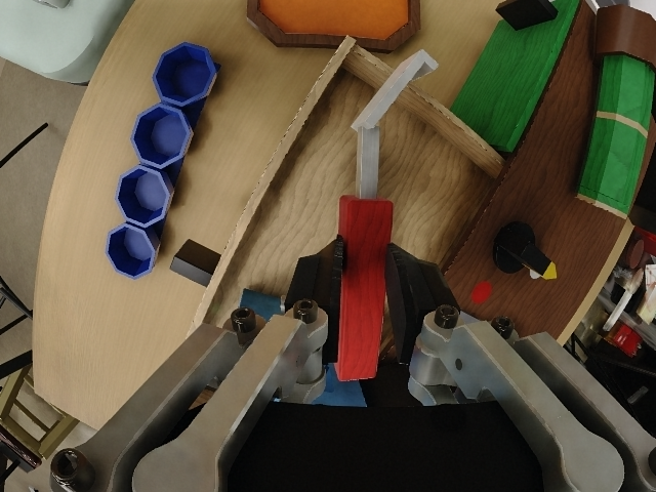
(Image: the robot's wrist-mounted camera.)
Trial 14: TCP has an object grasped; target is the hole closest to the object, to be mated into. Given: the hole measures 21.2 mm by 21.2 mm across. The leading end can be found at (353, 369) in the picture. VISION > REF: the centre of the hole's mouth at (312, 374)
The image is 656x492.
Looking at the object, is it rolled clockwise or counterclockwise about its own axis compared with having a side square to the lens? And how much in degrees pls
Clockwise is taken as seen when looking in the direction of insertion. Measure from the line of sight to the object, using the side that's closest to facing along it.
counterclockwise, 16 degrees

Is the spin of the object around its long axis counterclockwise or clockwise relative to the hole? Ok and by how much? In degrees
counterclockwise, 1 degree

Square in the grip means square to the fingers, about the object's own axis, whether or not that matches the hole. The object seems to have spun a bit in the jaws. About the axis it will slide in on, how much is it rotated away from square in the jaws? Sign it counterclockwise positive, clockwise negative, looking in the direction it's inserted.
12°

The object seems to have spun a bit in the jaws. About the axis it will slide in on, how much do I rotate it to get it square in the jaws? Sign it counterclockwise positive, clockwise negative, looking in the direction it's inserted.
-12°

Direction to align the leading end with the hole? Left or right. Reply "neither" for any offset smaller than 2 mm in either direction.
left

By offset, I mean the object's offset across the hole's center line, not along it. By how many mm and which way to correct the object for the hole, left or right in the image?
17.0 mm left

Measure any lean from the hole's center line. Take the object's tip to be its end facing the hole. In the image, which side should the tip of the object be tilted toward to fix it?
Left

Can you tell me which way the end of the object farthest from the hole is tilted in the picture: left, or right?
Left
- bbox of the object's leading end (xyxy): [332, 357, 376, 383]
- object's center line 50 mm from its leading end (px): (361, 274)
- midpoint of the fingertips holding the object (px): (362, 246)
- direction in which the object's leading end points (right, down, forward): [-0.03, 0.96, 0.27]
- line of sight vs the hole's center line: 52 degrees
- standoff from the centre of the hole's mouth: 11.4 mm
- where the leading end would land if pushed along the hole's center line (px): (344, 386)
